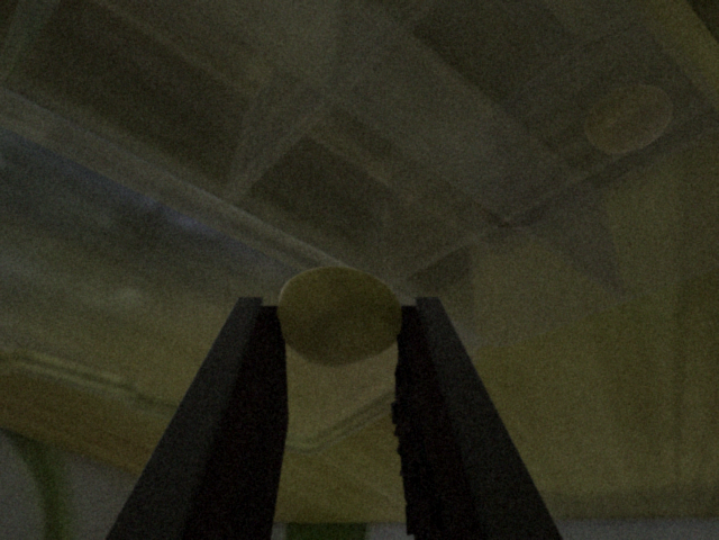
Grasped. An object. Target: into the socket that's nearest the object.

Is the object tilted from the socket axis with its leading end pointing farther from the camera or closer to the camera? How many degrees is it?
farther, 15°
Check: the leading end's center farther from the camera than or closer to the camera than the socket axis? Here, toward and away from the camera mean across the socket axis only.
closer
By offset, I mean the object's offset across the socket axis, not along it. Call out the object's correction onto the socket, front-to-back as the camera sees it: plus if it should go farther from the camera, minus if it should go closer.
+3.2 mm
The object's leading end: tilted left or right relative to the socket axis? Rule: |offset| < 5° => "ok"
ok
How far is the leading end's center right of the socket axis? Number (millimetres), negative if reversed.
-2.7
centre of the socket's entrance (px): (363, 214)
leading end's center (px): (338, 302)
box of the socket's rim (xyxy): [227, 103, 503, 287]
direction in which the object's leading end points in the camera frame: [0.03, -0.65, 0.76]
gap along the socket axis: 18.7 mm
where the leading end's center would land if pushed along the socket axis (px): (348, 199)
